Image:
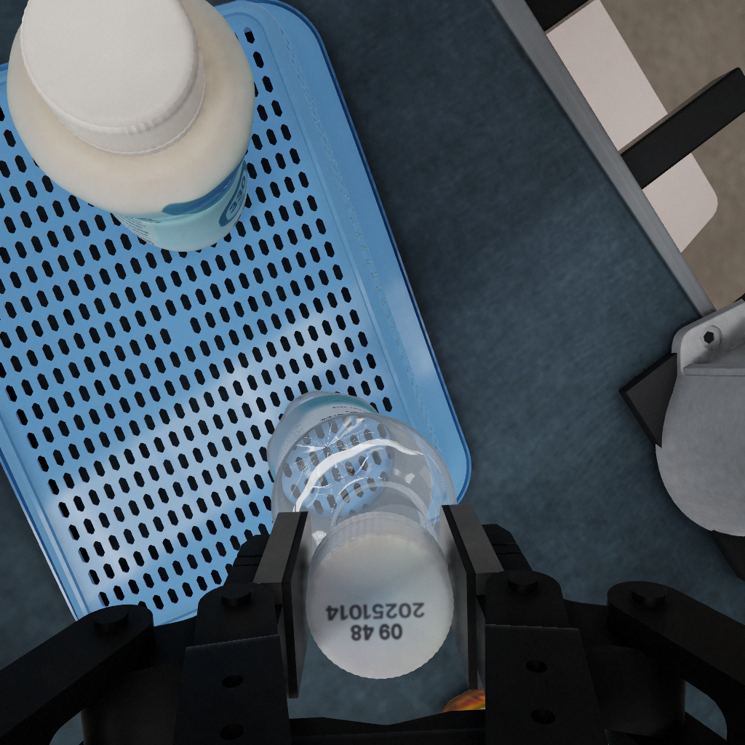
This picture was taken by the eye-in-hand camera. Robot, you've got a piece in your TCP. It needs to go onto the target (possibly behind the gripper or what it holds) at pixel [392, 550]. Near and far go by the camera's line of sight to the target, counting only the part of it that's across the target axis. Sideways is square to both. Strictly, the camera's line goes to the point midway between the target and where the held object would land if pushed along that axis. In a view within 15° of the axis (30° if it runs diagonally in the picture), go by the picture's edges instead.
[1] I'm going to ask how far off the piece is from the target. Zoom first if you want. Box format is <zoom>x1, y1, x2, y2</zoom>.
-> <zoom>230, 405, 570, 745</zoom>
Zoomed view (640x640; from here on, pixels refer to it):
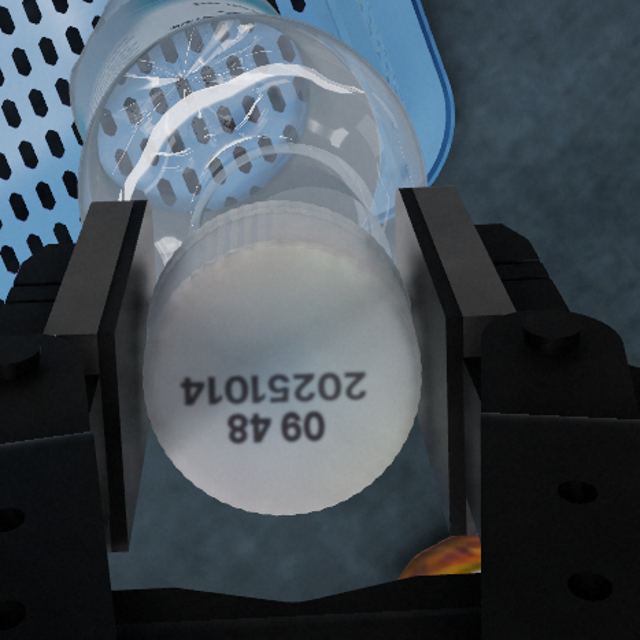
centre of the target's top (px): (306, 273)
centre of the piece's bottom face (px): (280, 332)
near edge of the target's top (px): (264, 199)
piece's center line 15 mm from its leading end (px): (282, 382)
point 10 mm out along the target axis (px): (322, 297)
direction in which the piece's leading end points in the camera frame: [0.00, -0.04, 1.00]
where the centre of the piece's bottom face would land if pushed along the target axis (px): (236, 244)
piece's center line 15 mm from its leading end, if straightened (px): (307, 385)
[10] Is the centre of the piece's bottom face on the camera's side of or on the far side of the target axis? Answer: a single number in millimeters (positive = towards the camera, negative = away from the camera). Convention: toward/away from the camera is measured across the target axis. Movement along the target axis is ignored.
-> +9.0
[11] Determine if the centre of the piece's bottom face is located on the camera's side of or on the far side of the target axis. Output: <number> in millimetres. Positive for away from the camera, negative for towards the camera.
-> -9.0
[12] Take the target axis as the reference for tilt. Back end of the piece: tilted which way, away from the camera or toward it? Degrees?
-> Toward the camera, 6°
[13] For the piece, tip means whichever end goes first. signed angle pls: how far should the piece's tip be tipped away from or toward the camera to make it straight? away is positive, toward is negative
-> -6°
